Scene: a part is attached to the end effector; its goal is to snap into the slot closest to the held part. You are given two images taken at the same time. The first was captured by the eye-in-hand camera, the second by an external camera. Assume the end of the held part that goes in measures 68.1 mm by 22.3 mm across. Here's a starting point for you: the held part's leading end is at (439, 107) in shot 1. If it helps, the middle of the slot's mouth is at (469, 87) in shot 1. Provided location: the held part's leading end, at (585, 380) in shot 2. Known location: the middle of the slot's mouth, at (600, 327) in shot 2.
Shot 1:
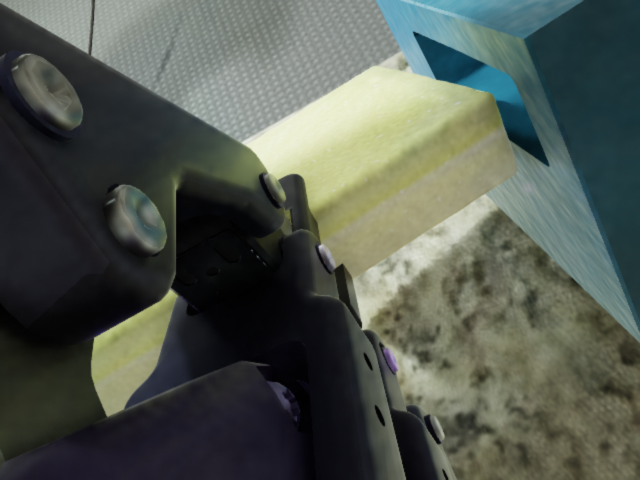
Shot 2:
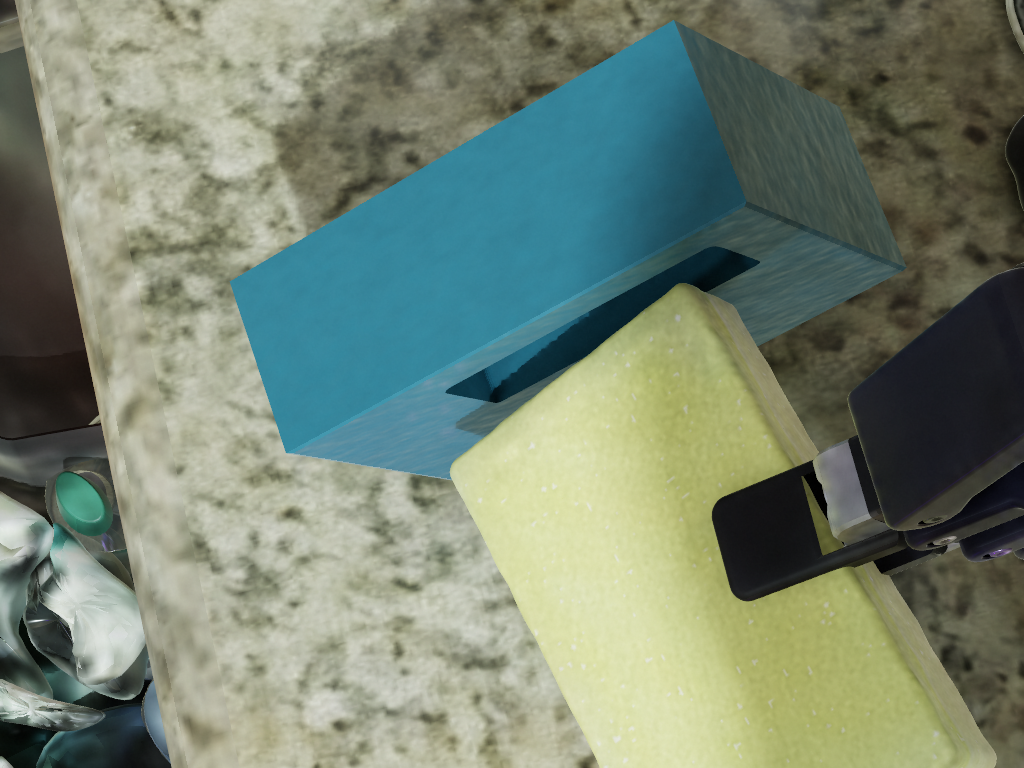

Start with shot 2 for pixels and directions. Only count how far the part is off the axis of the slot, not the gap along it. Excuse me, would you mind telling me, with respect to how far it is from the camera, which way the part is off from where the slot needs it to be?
Too far from the camera
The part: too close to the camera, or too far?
Too far
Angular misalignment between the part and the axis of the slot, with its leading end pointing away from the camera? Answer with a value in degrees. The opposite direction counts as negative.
8.7
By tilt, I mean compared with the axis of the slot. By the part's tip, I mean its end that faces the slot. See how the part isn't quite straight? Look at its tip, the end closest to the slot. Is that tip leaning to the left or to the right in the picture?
Left
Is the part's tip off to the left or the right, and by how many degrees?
The left, 7.6°
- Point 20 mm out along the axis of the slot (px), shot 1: (403, 128)
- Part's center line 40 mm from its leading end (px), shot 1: (319, 182)
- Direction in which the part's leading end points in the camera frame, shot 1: [0.84, -0.53, 0.07]
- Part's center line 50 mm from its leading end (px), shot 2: (691, 573)
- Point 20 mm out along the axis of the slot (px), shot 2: (632, 412)
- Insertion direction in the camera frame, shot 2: [-0.32, -0.89, 0.31]
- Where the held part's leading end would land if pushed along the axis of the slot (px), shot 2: (574, 349)
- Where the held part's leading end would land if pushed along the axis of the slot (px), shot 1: (462, 92)
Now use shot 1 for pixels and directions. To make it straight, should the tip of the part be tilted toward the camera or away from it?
The tip should be tilted 11.5° toward the camera.
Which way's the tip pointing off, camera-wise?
Away from the camera.
